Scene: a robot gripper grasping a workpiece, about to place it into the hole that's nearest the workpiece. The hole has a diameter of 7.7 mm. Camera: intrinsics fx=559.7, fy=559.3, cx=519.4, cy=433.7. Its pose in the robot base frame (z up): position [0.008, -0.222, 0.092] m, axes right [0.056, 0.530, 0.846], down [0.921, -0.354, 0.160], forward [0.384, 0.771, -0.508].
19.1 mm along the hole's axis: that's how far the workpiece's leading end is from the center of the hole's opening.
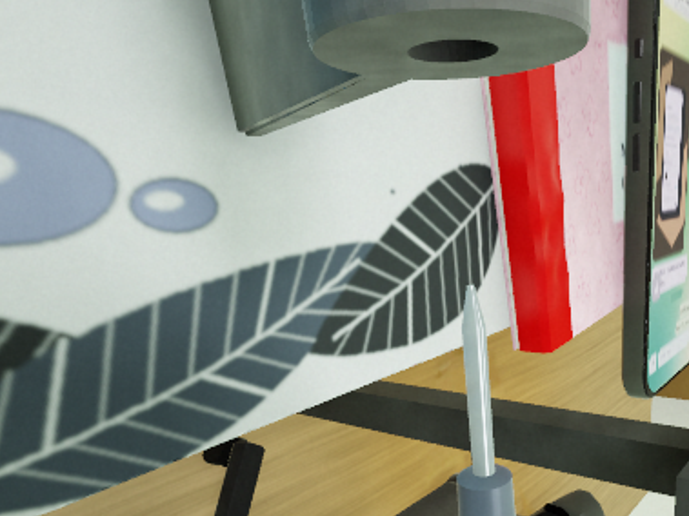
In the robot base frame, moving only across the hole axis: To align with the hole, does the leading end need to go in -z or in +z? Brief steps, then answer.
Move right ≈ 0.2 mm, along [0.00, 0.60, 0.80]
Move away from the camera ≈ 1.7 mm, along [0.00, 0.80, -0.60]
z: 0.2 × 0.8 + 1.7 × -0.6 = -0.9 mm
Answer: -z
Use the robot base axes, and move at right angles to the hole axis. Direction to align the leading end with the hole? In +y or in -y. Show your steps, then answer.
Move right ≈ 0.2 mm, along [0.00, 0.60, 0.80]
Move away from the camera ≈ 1.7 mm, along [0.00, 0.80, -0.60]
y: 0.2 × 0.6 + 1.7 × 0.8 = 1.5 mm
Answer: +y
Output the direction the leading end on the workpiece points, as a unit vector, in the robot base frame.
[-1.00, -0.02, 0.03]
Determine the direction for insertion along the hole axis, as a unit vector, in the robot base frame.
[-1.00, 0.00, 0.00]
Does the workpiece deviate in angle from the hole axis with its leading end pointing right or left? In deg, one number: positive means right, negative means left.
1
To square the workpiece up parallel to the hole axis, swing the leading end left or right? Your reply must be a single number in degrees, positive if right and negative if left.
-1
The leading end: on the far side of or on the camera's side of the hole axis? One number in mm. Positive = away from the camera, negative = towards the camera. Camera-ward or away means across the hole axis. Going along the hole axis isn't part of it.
-1.7
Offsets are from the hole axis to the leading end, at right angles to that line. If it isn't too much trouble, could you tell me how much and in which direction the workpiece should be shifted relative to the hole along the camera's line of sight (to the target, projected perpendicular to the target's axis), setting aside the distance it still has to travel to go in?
1.7 mm away from the camera
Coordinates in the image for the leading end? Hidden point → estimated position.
[470, 285]
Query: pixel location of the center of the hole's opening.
[453, 51]
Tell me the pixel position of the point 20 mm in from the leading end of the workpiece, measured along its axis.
[484, 471]
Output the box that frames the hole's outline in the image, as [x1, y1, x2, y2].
[407, 39, 498, 62]
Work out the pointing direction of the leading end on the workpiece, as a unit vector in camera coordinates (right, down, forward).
[-0.04, -0.91, -0.41]
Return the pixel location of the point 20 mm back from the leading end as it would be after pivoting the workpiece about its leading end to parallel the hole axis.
[487, 474]
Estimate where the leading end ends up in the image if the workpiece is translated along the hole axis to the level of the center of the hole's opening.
[449, 46]
